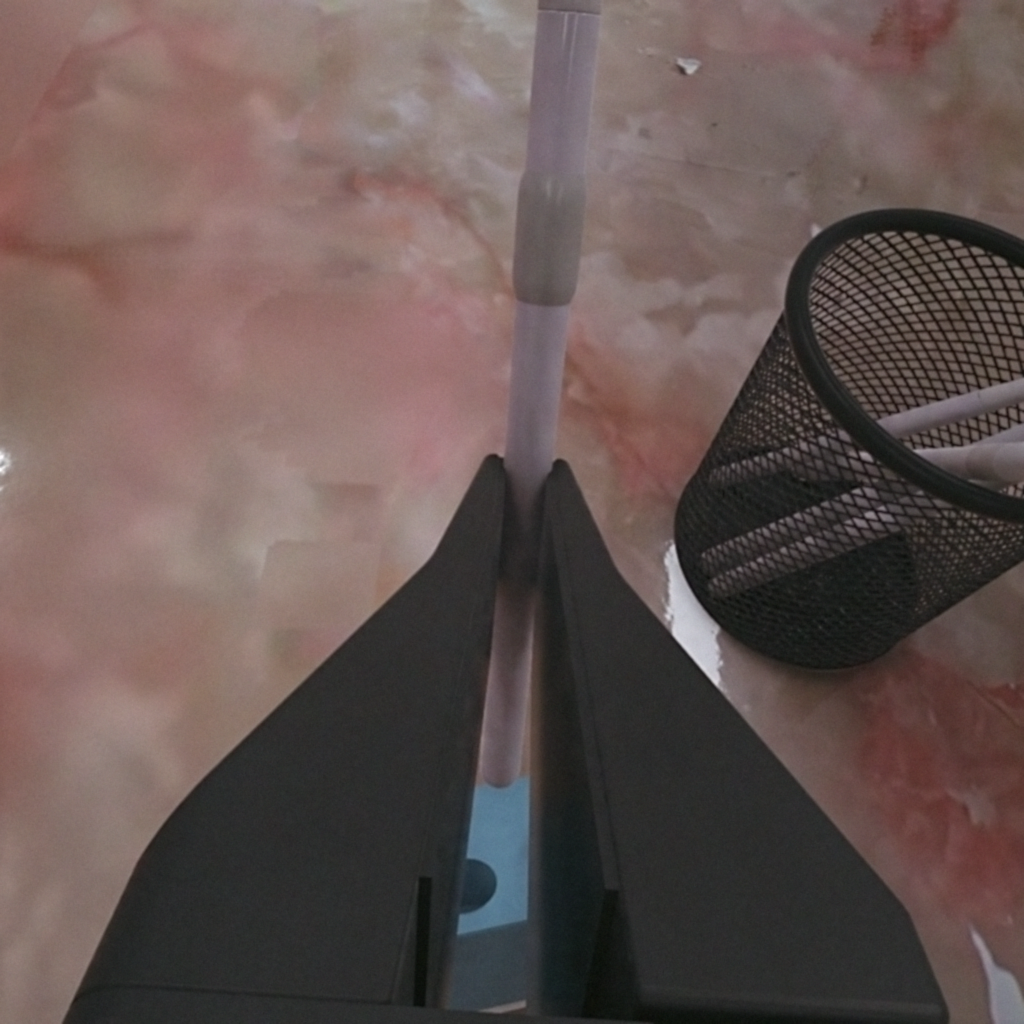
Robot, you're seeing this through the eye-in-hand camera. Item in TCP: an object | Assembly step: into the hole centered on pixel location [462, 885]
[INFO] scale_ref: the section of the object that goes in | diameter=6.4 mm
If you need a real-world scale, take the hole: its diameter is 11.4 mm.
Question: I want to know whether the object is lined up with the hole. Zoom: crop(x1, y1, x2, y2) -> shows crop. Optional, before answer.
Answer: crop(330, 630, 700, 1000)
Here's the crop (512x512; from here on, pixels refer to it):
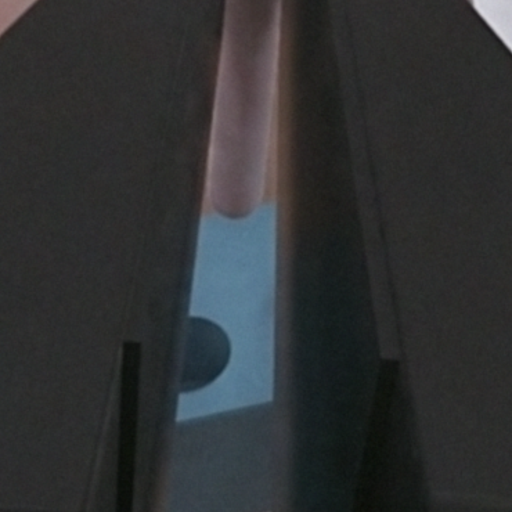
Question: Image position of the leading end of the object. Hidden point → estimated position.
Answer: (233, 212)
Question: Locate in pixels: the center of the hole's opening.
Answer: (183, 353)
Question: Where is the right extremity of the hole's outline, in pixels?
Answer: (231, 344)
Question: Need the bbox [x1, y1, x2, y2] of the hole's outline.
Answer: [136, 316, 231, 392]
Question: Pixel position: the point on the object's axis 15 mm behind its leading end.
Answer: (242, 109)
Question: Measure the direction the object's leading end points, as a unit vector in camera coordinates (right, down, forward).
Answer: [-0.08, 0.89, 0.44]
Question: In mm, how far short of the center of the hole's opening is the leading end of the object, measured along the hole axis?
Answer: 17.5 mm
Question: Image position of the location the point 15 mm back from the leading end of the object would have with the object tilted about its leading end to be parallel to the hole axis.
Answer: (219, 108)
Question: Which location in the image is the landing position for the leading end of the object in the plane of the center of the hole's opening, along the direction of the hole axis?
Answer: (247, 321)
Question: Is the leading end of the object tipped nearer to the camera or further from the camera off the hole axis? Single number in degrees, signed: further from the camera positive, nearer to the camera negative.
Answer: 2
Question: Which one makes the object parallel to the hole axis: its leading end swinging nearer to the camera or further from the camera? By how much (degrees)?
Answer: 2° nearer
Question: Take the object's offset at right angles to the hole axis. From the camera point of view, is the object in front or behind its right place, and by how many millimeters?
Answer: Behind, 3.1 mm
